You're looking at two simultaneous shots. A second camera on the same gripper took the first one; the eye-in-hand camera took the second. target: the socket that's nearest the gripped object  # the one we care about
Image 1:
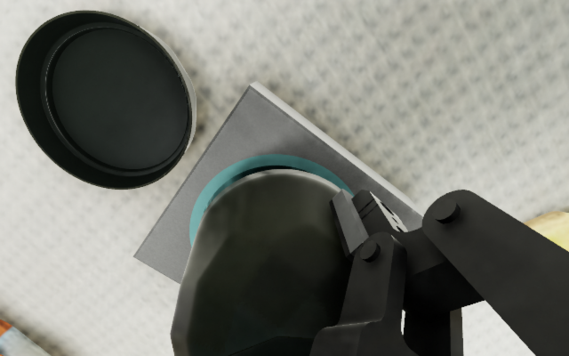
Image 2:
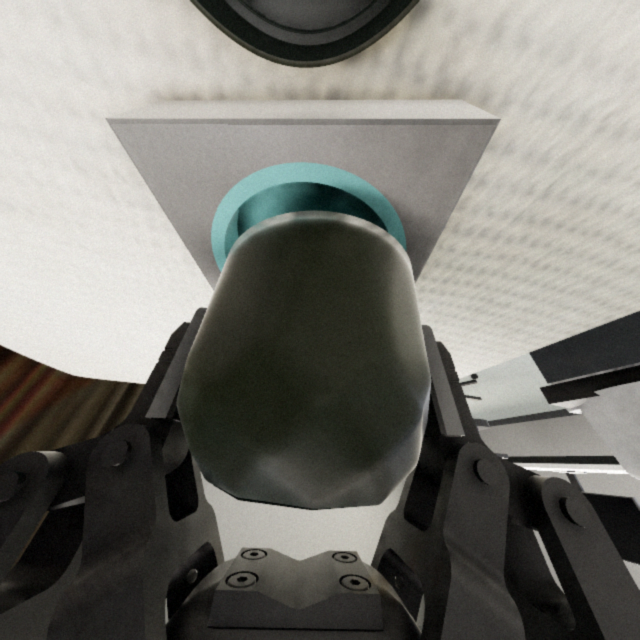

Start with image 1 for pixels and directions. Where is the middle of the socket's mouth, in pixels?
(277, 239)

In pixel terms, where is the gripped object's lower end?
(282, 246)

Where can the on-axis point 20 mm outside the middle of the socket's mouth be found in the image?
(275, 263)

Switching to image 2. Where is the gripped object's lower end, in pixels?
(318, 293)

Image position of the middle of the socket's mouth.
(309, 273)

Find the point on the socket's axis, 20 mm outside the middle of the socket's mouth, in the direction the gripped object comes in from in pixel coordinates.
(305, 304)

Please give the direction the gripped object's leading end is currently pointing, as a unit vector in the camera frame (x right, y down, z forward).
[0.07, -0.86, 0.50]

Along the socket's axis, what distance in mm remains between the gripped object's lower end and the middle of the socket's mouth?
14 mm

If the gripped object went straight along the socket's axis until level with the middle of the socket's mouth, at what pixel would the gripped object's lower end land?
(320, 272)

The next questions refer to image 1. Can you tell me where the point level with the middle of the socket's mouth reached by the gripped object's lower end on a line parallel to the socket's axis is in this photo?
(282, 231)

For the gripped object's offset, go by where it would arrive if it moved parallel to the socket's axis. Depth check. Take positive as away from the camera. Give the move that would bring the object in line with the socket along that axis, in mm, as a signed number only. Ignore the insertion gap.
+5

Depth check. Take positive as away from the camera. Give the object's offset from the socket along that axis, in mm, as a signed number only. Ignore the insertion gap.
-5

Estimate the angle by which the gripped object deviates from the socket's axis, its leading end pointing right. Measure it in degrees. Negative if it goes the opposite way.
-4.1

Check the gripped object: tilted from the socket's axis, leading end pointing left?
Yes

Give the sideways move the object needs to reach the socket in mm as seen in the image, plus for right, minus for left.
-2 mm

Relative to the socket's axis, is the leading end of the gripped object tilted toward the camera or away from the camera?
Toward

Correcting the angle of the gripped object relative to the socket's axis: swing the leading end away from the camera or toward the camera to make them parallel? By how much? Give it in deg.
Away, 3.6°

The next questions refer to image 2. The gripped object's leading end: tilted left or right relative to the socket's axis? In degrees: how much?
Right, 0.2°

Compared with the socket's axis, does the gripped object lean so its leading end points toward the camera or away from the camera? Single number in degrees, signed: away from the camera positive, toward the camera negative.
-5.4

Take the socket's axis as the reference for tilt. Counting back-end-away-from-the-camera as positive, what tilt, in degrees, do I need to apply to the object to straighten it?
-5.4 degrees
